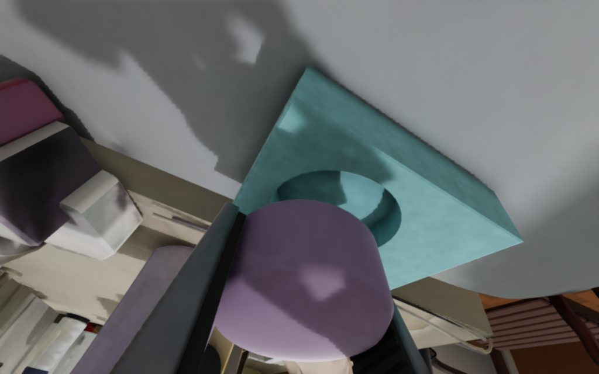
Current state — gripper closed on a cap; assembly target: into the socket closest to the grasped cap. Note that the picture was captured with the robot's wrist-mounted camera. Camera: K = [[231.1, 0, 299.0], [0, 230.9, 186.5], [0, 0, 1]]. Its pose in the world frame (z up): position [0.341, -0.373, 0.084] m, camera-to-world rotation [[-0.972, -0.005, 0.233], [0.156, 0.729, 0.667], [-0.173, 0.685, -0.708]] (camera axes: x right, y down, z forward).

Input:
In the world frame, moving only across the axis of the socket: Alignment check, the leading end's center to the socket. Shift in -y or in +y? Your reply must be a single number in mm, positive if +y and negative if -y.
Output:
2.2

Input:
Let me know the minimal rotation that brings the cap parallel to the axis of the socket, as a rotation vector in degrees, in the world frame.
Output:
[-8, 8, 0]

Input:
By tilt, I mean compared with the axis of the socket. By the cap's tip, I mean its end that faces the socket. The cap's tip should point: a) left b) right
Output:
b

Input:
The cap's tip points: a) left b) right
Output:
a

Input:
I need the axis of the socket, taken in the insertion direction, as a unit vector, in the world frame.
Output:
[0.00, 0.00, -1.00]

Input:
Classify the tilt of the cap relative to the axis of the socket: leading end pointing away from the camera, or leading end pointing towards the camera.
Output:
Away

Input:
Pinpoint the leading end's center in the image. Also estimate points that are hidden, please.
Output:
(302, 254)

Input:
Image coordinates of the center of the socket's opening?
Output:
(331, 220)

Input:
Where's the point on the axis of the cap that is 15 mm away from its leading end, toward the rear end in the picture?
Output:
(300, 290)

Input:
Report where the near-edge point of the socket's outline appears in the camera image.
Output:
(341, 170)

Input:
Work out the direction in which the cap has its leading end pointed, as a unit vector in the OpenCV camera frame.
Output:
[0.05, -0.57, 0.82]

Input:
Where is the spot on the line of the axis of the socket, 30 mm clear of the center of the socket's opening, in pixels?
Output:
(325, 287)

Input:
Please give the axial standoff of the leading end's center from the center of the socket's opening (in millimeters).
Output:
19.2

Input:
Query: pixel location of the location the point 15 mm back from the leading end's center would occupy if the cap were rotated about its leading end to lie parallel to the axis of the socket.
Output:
(295, 293)

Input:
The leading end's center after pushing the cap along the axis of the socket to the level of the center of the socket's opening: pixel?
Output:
(309, 216)

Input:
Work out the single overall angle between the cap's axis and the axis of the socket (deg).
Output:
11.6
